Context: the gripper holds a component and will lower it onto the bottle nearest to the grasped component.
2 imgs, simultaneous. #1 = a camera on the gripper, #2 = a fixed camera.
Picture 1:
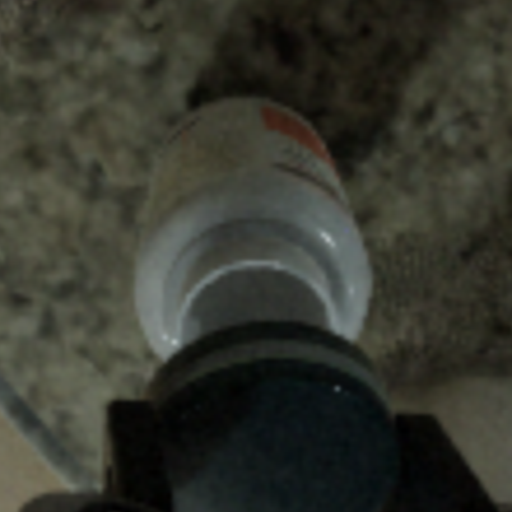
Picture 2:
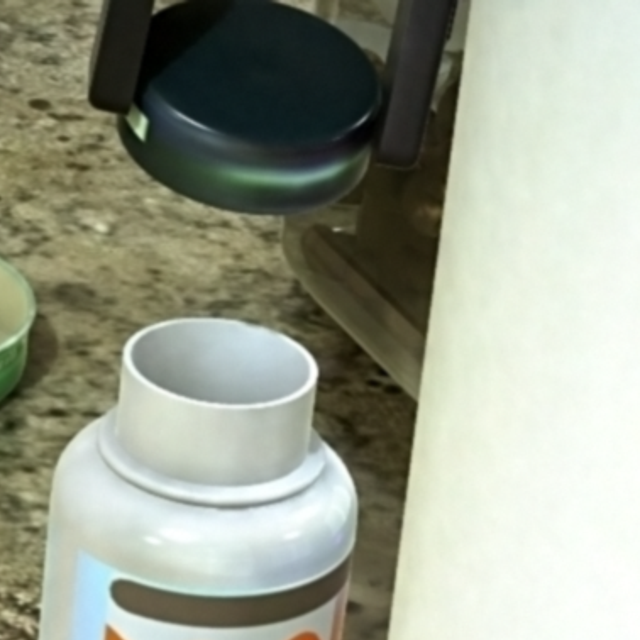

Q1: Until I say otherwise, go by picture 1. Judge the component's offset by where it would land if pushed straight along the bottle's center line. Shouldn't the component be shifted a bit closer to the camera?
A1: No
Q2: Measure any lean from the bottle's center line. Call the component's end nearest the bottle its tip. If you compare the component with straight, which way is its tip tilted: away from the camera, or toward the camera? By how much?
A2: Toward the camera, 14 degrees
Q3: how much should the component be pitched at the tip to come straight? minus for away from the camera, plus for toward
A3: -14°
